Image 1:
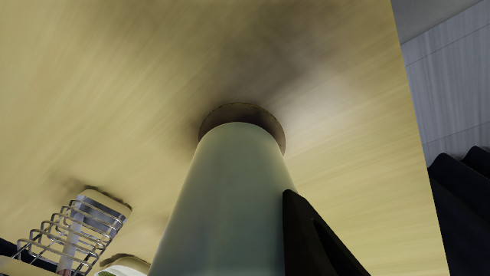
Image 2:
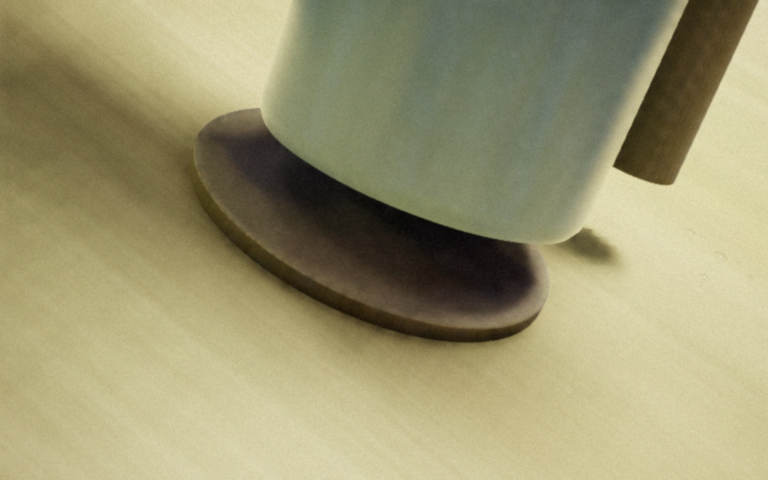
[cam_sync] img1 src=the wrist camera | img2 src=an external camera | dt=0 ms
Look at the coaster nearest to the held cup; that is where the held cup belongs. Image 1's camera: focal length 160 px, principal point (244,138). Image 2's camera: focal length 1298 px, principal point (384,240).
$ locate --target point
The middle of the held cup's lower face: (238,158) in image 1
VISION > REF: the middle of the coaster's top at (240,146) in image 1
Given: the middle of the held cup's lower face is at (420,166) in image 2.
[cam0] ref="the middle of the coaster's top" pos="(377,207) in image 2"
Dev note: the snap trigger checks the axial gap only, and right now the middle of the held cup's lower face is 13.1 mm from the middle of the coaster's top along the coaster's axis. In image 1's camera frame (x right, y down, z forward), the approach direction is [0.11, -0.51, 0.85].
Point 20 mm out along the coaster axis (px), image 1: (238,158)
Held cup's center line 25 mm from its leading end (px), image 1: (238,177)
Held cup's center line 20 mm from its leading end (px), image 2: (452,86)
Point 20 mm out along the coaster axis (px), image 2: (411,134)
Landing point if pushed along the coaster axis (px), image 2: (398,213)
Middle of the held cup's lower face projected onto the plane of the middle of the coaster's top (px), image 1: (240,150)
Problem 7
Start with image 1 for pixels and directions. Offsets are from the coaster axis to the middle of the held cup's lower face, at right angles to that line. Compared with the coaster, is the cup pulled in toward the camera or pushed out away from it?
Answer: Pushed out
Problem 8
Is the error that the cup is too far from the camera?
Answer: Yes
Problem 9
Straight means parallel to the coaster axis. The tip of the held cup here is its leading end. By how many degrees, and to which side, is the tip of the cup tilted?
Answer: 9° to the left
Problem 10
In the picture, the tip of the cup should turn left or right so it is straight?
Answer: right
